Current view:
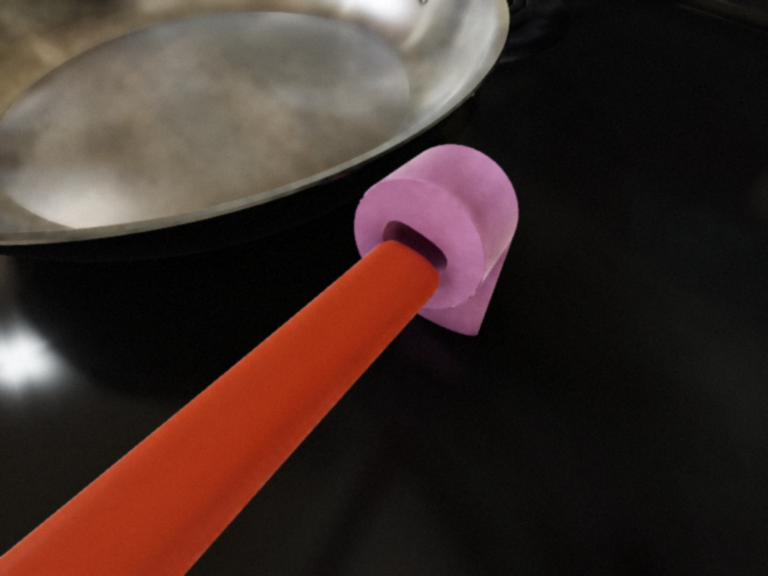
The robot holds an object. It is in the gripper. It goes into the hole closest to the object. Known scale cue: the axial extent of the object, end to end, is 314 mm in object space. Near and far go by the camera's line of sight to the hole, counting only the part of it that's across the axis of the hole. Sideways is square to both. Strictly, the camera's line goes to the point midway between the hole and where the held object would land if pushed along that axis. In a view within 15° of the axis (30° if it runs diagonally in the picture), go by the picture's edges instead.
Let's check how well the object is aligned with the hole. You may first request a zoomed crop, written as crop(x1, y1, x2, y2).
crop(250, 210, 490, 450)
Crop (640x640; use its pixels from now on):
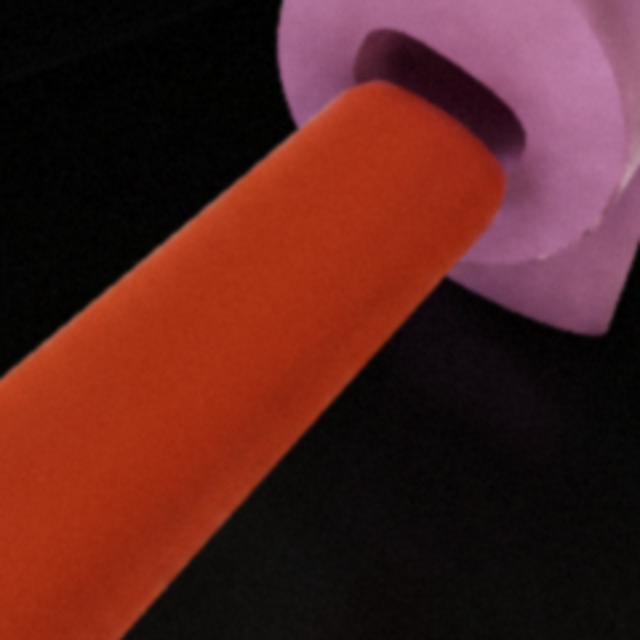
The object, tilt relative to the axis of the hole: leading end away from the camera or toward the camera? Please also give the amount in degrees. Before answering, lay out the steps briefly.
If it were straight, the object would be seen about 42° from end-on
It's seen about 38° from end-on
Its rear end leans 42 - 38 = 4° toward the camera, so its leading end points away from the camera
Answer: 4° away
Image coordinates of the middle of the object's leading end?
[443, 133]
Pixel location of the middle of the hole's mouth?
[436, 105]
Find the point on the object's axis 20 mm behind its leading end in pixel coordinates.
[322, 250]
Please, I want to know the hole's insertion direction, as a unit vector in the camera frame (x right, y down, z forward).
[0.52, -0.54, 0.66]
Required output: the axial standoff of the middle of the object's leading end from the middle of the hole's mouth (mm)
2.8
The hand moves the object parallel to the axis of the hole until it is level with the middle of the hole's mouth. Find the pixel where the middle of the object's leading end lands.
[457, 118]
